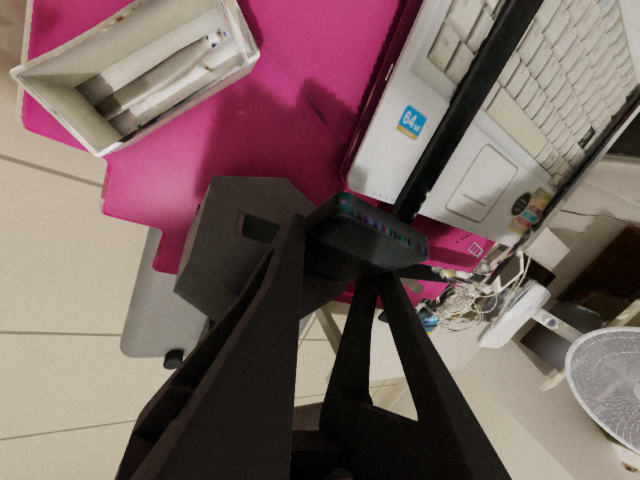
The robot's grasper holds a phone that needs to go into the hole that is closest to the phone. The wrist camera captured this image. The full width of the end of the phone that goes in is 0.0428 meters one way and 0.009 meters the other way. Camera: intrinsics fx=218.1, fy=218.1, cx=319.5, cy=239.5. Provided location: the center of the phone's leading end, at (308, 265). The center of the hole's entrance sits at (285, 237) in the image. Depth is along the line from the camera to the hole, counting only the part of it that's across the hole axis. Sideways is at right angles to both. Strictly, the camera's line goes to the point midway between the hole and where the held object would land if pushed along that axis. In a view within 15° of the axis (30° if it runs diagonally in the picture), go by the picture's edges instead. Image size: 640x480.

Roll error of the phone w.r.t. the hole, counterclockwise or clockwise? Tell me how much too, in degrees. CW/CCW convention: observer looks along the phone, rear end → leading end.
6° clockwise
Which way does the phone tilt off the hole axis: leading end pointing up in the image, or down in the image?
Up
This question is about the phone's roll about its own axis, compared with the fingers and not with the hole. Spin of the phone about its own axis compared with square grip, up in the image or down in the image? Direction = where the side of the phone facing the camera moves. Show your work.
Across its leading end, its midline runs from (307, 274) to (309, 257)
Square in the fingers, that would run from (306, 274) to (309, 257)
So it's rolled about 2° down in the image
So: Down
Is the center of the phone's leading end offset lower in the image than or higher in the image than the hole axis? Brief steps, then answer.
Leading end at (308, 265), hole at (285, 237)
Gap along the axis ≈ 5.2 mm
Pushed straight in, it lands at (302, 269)
Its miss has a component of 36.1 px down in the image
Scale that way ≈ 1.86 px/mm
Offset = 36.1 / 1.86 = 19.4 mm
So: Lower
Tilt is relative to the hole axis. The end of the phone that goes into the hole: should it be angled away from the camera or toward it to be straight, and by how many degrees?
Toward the camera, 10°
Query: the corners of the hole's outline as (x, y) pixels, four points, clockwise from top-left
(244, 213), (318, 239), (320, 258), (241, 235)
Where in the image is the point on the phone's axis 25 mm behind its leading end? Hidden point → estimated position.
(337, 252)
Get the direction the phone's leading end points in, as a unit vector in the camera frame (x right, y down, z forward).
[-0.54, 0.32, 0.78]
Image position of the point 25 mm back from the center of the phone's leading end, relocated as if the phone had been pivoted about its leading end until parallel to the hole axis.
(340, 244)
